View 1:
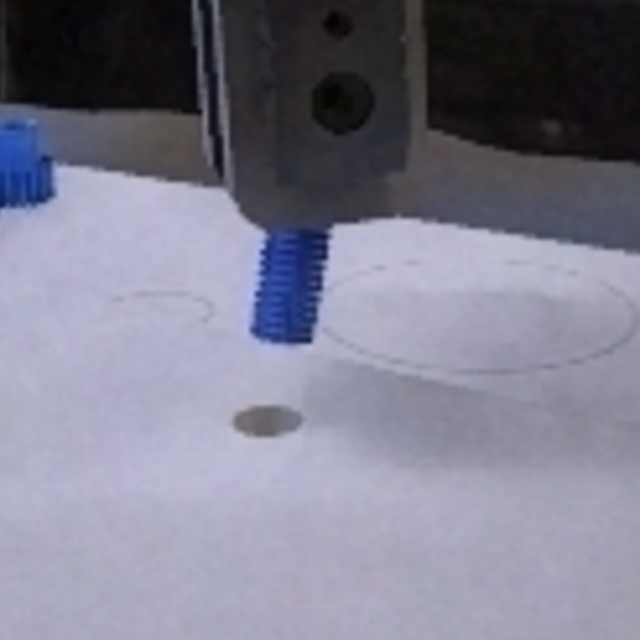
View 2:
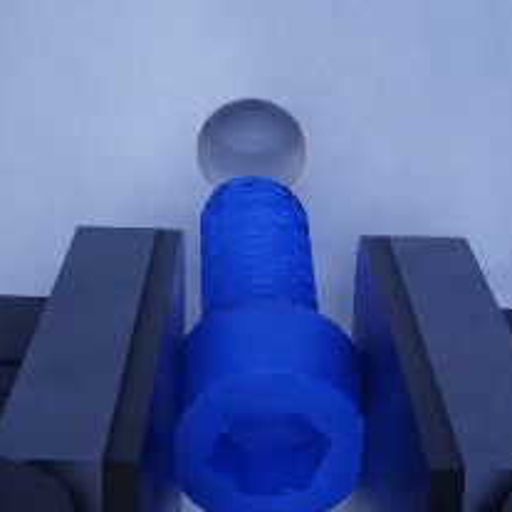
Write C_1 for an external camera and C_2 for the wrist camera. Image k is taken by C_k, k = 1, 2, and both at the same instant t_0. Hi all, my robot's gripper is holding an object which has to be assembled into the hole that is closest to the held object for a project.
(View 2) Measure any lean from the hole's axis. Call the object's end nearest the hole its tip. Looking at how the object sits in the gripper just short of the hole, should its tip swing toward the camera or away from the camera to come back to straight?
Its tip should swing 11° away from the camera.

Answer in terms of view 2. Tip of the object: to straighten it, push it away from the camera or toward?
Away

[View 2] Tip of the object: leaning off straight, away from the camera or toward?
Toward

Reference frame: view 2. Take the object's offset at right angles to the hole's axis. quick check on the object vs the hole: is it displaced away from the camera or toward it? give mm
away from the camera, 2 mm

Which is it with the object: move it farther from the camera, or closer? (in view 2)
Move it closer to the camera, 2 mm.

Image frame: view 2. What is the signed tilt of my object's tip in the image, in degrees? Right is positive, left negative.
-3°

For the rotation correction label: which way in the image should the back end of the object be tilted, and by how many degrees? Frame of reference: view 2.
Left, 3°
